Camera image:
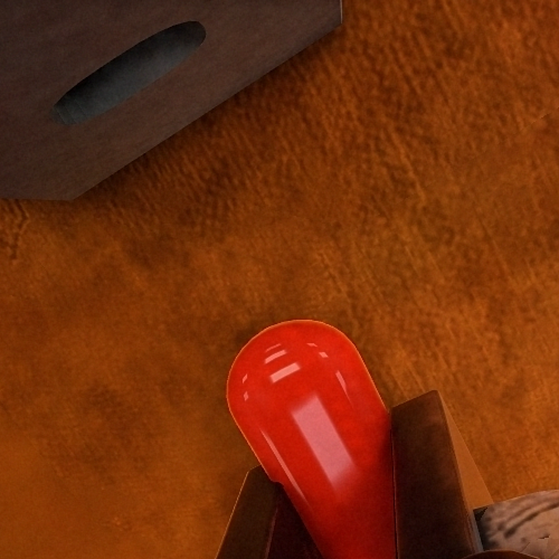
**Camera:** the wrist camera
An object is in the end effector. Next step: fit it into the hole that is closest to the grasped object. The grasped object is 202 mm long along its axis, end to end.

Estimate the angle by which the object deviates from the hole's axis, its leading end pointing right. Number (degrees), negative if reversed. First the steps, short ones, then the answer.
Leading end at (266, 329)
30 mm back along its center line: (371, 523)
If it were straight, that would be at (385, 516)
The difference has a component of 15.7 px left
At about 7.41 px/mm, that's 15.7 / 7.41 = 2.1 mm
Its rear end leans asin(2.1 / 30) = 4° that way, so its leading end points right
=> +4
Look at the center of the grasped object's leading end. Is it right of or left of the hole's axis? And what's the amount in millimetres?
left, 2.2 mm
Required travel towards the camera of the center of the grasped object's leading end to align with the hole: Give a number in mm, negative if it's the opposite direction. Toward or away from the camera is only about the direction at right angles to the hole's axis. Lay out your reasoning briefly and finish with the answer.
Leading end at (266, 329), hole at (129, 75)
Gap along the axis ≈ 31.2 mm
Pushed straight in, it lands at (121, 100)
Its miss has a component of 18.1 px away from the camera
Scale that way ≈ 3.18 px/mm
Offset = 18.1 / 3.18 = 5.7 mm
=> +5.7
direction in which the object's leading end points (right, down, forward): [-0.45, -0.87, -0.21]
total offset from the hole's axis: 6.1 mm
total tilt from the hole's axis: 4°
